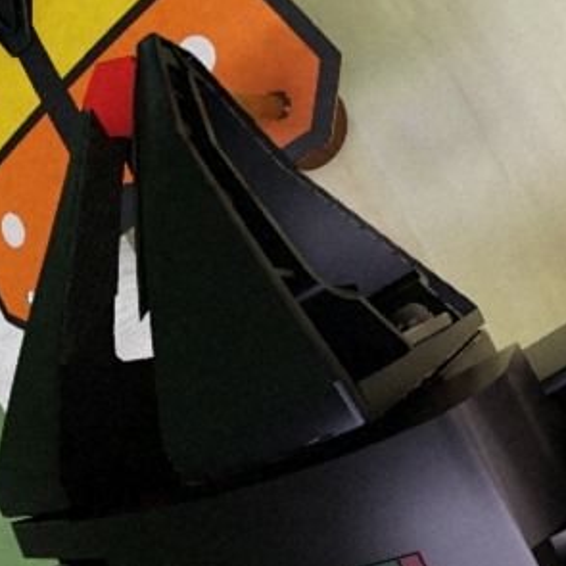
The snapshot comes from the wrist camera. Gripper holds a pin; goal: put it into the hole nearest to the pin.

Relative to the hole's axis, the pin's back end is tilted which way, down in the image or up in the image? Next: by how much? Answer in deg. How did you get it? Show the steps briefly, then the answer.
Leading end at [273, 107]
50 mm back along its center line: [197, 102]
If it were straight, that would be at [208, 109]
The difference has a component of 7.3 px up in the image
At about 4.12 px/mm, that's 7.3 / 4.12 = 1.8 mm
Its back end leans asin(1.8 / 50) = 2° that way, so its leading end points down in the image
Answer: 2° up
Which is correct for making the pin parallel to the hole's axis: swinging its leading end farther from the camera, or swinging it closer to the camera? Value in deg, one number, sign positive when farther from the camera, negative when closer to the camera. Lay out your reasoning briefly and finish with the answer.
If it were straight, the pin would be seen about 18° from end-on
It's seen about 22° from end-on
Its back end leans 22 - 18 = 4° farther from the camera, so its leading end points closer to the camera
Answer: 4
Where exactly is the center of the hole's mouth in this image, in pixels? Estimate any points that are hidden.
[276, 106]
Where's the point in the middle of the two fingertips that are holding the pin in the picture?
[135, 82]
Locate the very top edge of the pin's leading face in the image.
[273, 95]
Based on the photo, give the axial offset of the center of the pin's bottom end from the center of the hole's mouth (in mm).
0.7
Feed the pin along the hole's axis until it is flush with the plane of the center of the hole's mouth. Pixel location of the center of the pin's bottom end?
[274, 107]
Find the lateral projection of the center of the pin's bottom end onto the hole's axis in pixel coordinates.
[275, 106]
